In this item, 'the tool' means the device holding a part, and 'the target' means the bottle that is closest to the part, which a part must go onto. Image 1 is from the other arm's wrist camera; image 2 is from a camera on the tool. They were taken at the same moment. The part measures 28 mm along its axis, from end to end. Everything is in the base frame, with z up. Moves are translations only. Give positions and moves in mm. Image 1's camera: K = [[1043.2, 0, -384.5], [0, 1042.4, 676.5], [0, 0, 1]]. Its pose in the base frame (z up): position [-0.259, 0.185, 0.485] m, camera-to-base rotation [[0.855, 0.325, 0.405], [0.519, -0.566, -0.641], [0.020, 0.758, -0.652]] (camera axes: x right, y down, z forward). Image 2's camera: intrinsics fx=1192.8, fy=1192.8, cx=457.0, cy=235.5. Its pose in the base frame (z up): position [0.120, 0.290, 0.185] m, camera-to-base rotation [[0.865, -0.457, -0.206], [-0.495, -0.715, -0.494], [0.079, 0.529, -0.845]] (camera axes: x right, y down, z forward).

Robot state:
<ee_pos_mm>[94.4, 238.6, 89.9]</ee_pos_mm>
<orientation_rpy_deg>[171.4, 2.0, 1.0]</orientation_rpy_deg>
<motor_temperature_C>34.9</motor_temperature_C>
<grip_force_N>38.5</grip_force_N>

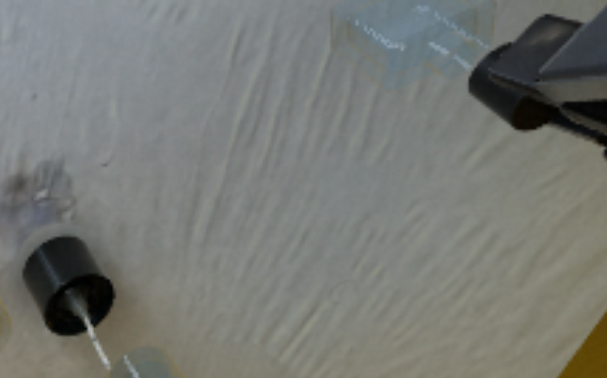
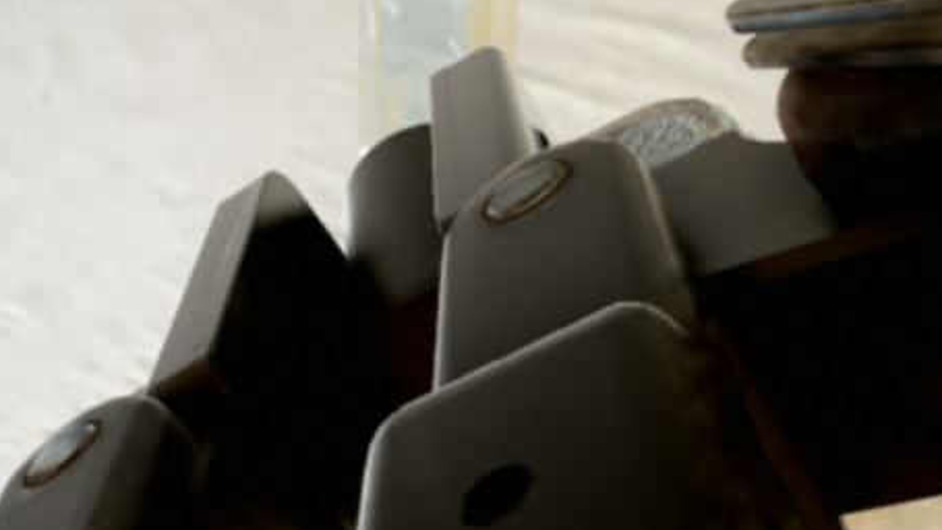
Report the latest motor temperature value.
34.9 C
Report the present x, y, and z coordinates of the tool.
[94.4, 238.6, 89.9]
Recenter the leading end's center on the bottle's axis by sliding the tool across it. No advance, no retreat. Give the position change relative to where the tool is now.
[0.2, -3.8, 0.0]
